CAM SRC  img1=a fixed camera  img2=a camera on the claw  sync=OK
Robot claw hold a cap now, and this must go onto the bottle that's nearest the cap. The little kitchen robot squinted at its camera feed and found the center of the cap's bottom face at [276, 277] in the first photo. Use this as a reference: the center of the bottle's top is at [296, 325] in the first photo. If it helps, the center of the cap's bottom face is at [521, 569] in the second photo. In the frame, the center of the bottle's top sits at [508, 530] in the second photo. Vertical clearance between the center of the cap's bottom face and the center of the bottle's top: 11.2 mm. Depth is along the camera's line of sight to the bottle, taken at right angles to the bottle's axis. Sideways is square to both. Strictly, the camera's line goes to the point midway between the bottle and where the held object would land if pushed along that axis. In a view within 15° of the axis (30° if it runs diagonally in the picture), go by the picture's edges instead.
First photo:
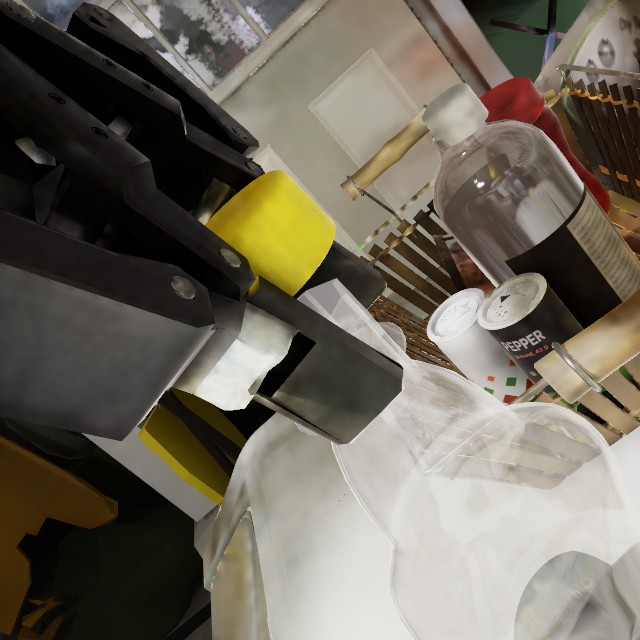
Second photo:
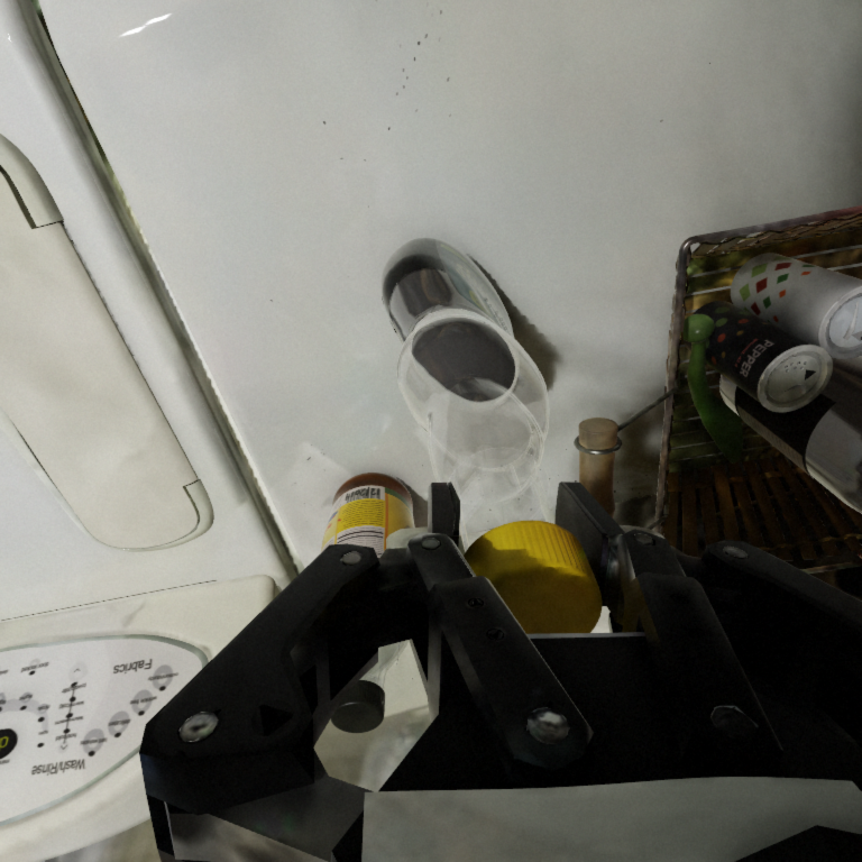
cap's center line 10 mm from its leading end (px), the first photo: [245, 245]
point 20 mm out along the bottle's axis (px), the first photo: [234, 264]
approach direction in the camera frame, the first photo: [0.65, 0.66, 0.37]
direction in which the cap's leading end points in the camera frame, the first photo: [0.66, 0.65, 0.37]
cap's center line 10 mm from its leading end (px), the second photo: [529, 597]
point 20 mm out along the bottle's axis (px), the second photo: [522, 583]
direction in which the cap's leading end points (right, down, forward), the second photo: [-0.05, -0.49, 0.87]
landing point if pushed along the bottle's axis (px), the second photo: [513, 541]
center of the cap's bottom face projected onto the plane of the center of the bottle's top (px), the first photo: [310, 310]

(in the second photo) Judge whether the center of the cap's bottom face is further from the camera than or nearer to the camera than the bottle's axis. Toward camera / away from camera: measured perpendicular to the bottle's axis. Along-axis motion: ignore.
further

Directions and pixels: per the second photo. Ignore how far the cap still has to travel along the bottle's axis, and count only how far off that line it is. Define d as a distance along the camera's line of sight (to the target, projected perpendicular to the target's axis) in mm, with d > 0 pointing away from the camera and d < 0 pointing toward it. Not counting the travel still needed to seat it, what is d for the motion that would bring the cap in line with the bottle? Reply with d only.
-4
